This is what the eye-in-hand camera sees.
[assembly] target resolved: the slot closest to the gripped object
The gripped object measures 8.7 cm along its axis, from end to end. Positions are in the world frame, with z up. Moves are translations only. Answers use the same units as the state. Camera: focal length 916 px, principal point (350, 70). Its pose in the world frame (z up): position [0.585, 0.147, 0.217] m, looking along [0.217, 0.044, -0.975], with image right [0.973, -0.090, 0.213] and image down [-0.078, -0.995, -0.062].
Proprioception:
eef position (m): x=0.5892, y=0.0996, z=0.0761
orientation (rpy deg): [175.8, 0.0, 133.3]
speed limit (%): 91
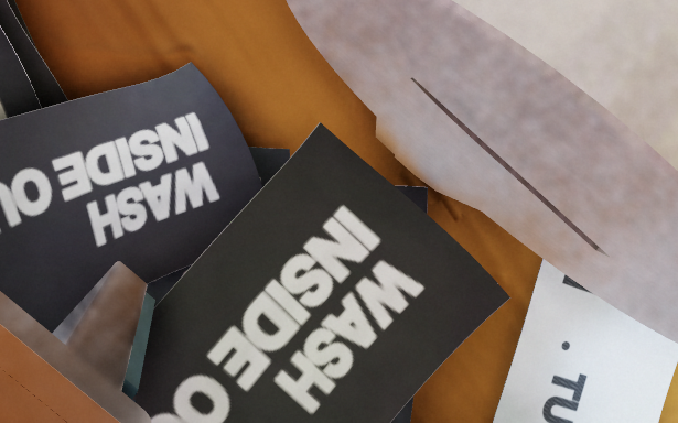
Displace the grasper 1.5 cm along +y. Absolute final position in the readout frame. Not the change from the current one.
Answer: x=0.5892, y=0.1146, z=0.0761

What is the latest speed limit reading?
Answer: 91%
